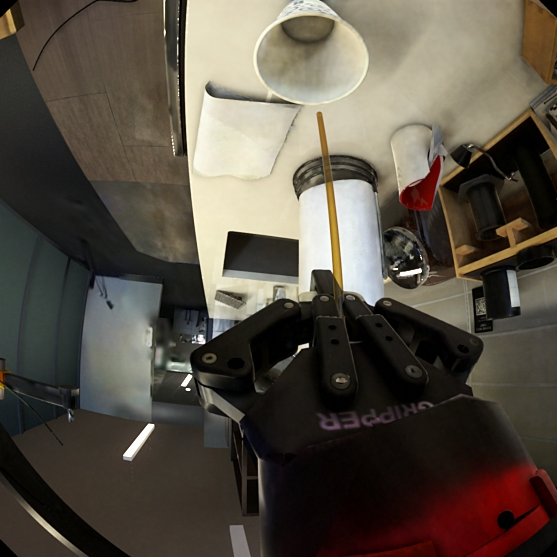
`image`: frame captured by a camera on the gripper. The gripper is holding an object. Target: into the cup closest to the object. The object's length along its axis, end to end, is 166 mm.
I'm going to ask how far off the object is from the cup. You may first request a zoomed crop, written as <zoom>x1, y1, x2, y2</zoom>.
<zoom>200, 0, 410, 210</zoom>
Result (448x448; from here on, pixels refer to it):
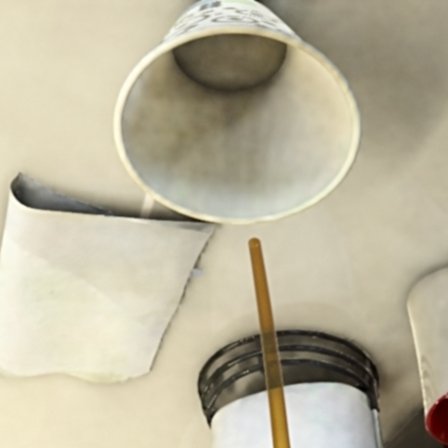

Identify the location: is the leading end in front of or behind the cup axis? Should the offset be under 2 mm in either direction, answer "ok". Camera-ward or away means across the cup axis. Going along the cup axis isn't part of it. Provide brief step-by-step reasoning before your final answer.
Leading end at (254, 241), cup at (239, 134)
Gap along the axis ≈ 24.3 mm
Pushed straight in, it lands at (250, 205)
Its miss has a component of 71.7 px away from the viewer
Scale that way ≈ 2.08 px/mm
Offset = 71.7 / 2.08 = 34.5 mm
Final answer: behind

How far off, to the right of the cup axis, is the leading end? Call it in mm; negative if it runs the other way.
1.4

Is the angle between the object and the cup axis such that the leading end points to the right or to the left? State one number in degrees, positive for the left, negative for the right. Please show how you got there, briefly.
Leading end at (254, 241)
50 mm back along its center line: (267, 329)
If it were straight, that would be at (262, 338)
The difference has a component of 6.1 px to the right
At about 3.17 px/mm, that's 6.1 / 3.17 = 1.9 mm
Its back end leans asin(1.9 / 50) = 2° that way, so its leading end points to the left
Final answer: 2

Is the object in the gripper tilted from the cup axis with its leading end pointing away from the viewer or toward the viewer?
away

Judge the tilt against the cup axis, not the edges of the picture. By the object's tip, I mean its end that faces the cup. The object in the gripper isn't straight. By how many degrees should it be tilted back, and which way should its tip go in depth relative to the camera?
4°, tip toward the camera
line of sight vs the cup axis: 28°
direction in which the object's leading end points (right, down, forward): [0.01, -0.94, 0.34]
